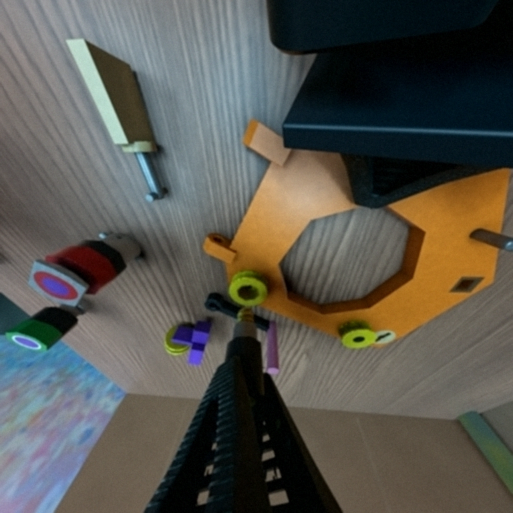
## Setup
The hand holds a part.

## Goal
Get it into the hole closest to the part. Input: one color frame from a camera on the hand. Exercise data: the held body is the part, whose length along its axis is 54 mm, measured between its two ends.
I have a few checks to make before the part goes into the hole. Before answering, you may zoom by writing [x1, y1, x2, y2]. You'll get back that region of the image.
[170, 250, 310, 390]
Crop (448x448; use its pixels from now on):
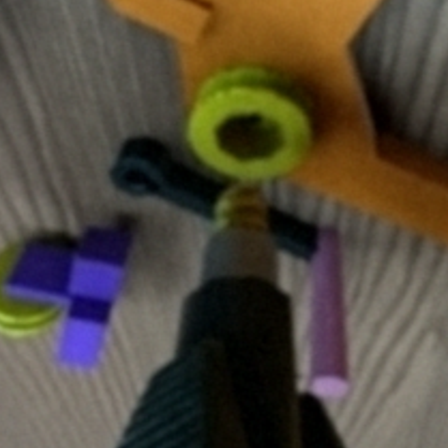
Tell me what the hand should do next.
Swing the part's rear end 5° left and 5° farther from the camera, pivoting on its leading end. Then guide it straight in.
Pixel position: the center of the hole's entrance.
(249, 138)
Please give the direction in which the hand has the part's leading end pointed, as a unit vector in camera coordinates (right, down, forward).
[-0.03, -0.46, 0.89]
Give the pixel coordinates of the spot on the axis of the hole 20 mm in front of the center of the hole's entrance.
(240, 199)
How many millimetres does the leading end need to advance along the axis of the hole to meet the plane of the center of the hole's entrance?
19.2 mm
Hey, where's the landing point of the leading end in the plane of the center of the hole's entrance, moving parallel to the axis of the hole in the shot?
(250, 138)
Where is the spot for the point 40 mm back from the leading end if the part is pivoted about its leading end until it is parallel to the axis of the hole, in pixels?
(214, 389)
